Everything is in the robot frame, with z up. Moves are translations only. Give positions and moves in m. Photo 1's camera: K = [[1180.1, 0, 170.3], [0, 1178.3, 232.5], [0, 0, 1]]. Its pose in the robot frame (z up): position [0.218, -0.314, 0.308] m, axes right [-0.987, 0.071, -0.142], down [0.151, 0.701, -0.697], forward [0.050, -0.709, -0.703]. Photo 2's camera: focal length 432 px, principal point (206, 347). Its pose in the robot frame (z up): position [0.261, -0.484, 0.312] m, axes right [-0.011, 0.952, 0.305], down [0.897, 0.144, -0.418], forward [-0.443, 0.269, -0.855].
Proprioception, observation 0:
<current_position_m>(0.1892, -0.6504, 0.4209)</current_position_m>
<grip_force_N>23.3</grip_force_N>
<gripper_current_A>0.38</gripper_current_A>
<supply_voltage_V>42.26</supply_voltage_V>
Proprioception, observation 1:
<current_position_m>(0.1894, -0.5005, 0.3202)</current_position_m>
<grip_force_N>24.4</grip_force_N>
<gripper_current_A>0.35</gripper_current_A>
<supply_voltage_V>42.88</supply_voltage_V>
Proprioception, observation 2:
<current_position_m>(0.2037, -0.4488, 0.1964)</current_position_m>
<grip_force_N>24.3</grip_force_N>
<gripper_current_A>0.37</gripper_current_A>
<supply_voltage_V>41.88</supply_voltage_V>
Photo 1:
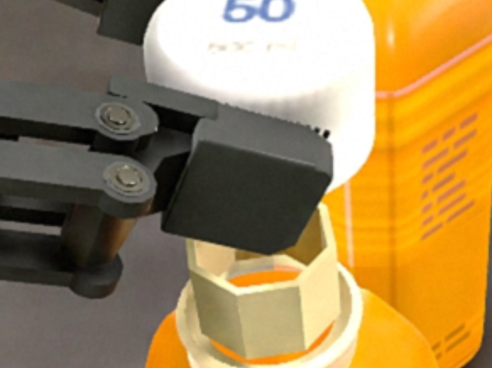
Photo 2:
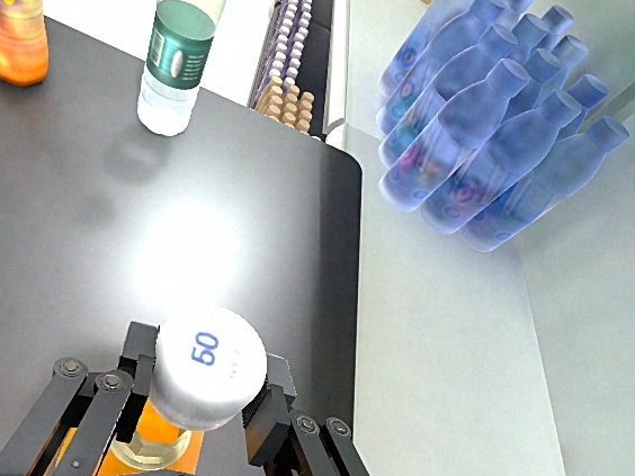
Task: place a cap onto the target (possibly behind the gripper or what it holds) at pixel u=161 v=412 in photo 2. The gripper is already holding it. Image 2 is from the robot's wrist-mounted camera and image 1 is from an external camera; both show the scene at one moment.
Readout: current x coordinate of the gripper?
0.2037 m
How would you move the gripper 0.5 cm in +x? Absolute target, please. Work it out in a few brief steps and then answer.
Now at (0.2037, -0.4488, 0.1964)
Move by (0.0050, 0.0000, 0.0000)
x: 0.2037 + 0.0050 = 0.2087
y: -0.4488 + 0.0000 = -0.4488
z: 0.1964 + 0.0000 = 0.1964
Final answer: (0.2087, -0.4488, 0.1964)
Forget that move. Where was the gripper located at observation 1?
(0.1894, -0.5005, 0.3202)
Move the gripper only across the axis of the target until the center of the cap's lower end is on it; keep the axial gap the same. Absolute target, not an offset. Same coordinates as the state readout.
(0.2064, -0.4536, 0.1964)
